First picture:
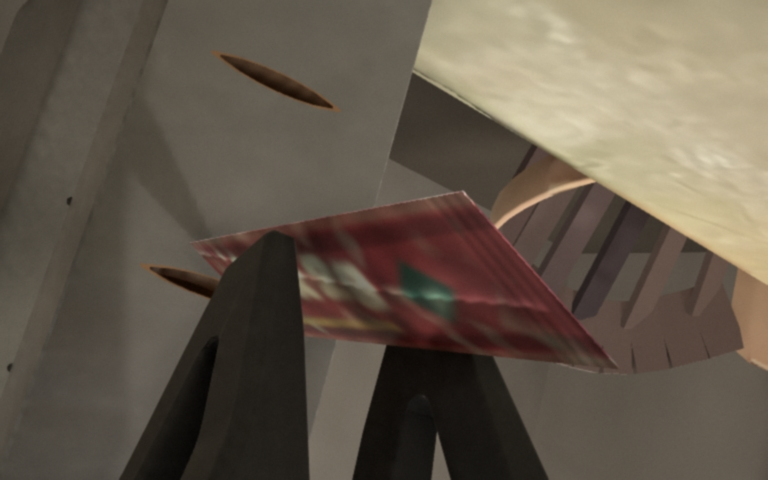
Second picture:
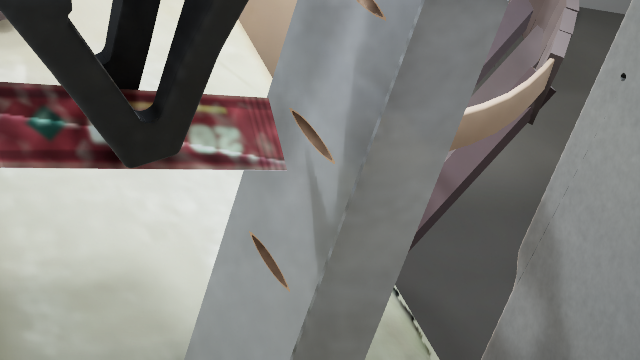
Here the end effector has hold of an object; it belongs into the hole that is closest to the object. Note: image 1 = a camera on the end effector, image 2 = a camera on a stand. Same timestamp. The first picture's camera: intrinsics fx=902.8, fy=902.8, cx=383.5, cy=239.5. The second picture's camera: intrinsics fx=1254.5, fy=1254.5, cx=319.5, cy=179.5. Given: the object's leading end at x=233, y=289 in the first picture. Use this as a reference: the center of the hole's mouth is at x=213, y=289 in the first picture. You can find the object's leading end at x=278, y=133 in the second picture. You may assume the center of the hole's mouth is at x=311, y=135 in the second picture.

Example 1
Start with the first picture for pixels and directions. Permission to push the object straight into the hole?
Yes. It's lined up and straight, so guide it straight in.
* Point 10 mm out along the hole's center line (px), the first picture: x=231, y=288
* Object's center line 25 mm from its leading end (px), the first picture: x=288, y=288
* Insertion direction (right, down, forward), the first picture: [-0.50, 0.06, 0.87]
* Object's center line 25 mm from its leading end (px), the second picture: x=197, y=130
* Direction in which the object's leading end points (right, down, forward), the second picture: [0.85, 0.01, 0.53]
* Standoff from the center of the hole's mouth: 10.7 mm
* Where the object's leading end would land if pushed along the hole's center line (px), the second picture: x=311, y=134
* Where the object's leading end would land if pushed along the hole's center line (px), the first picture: x=214, y=289
